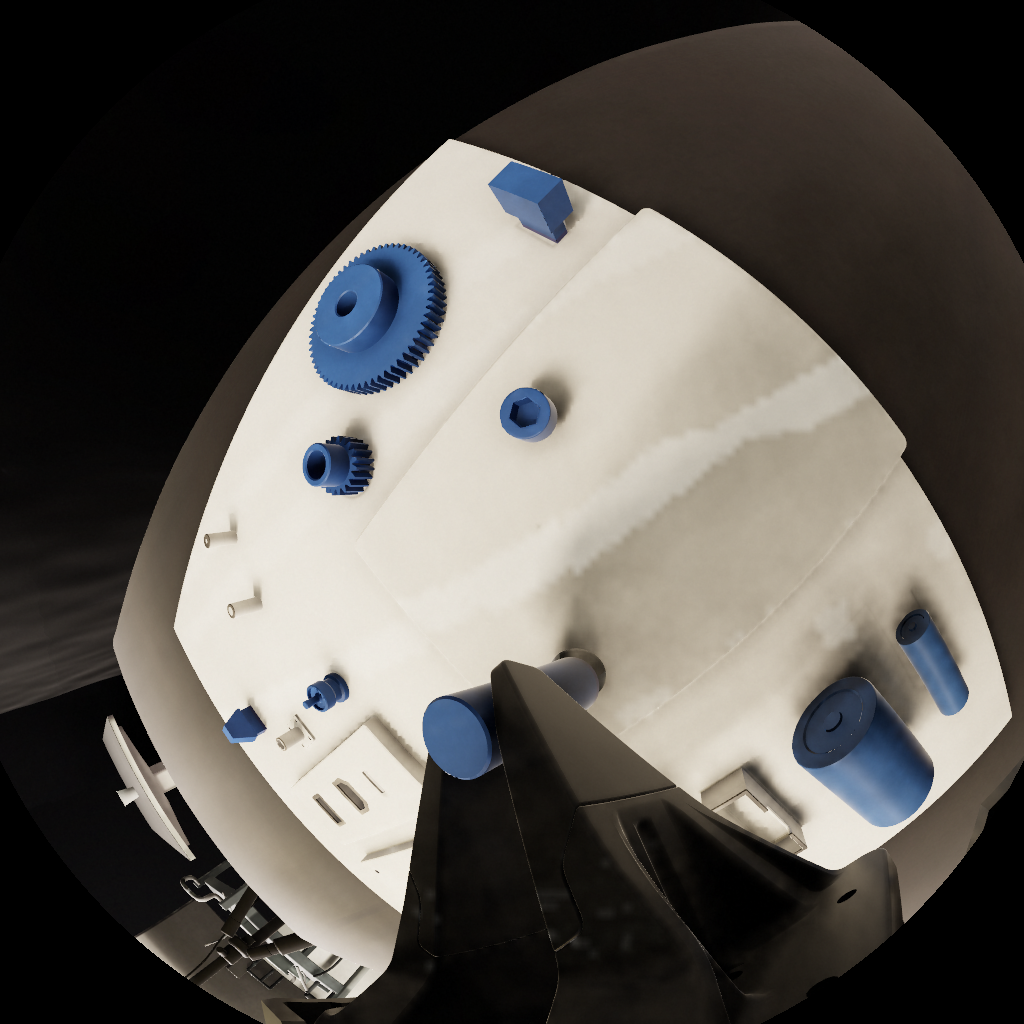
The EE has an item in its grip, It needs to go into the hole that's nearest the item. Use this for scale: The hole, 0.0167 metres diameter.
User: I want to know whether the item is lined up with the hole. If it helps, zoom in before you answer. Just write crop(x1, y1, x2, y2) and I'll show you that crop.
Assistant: crop(360, 610, 670, 920)
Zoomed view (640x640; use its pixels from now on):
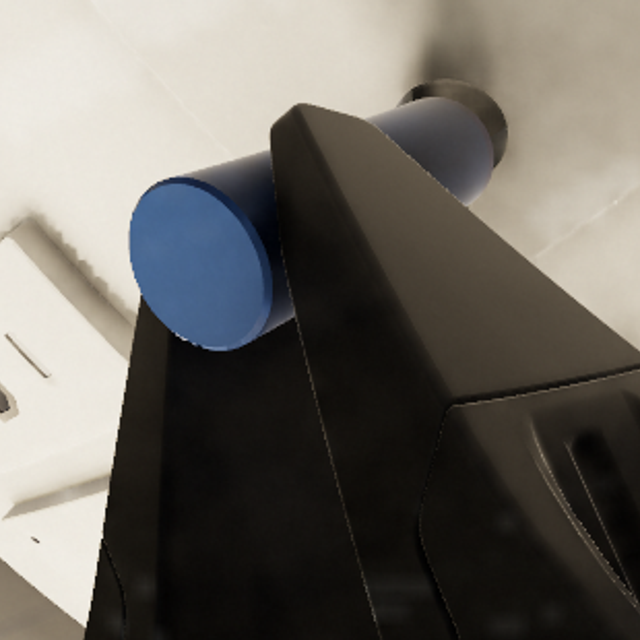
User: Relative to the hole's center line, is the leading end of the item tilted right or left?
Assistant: right
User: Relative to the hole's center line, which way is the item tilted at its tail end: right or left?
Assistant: left
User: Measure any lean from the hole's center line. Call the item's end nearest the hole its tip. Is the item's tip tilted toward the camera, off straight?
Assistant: No.
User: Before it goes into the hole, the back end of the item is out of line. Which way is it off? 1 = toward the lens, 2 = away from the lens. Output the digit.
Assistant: 1
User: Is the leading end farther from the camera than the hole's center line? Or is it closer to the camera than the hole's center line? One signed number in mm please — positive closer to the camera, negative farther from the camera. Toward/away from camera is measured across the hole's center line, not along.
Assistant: 0
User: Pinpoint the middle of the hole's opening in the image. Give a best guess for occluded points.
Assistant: (448, 133)
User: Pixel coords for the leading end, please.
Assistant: (438, 154)
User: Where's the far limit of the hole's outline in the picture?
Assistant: (428, 179)
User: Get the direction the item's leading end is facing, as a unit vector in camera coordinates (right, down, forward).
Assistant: [0.55, 0.17, 0.82]
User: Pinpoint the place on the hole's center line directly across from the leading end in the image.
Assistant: (438, 156)
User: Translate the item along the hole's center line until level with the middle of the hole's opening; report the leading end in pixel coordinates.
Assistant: (448, 131)
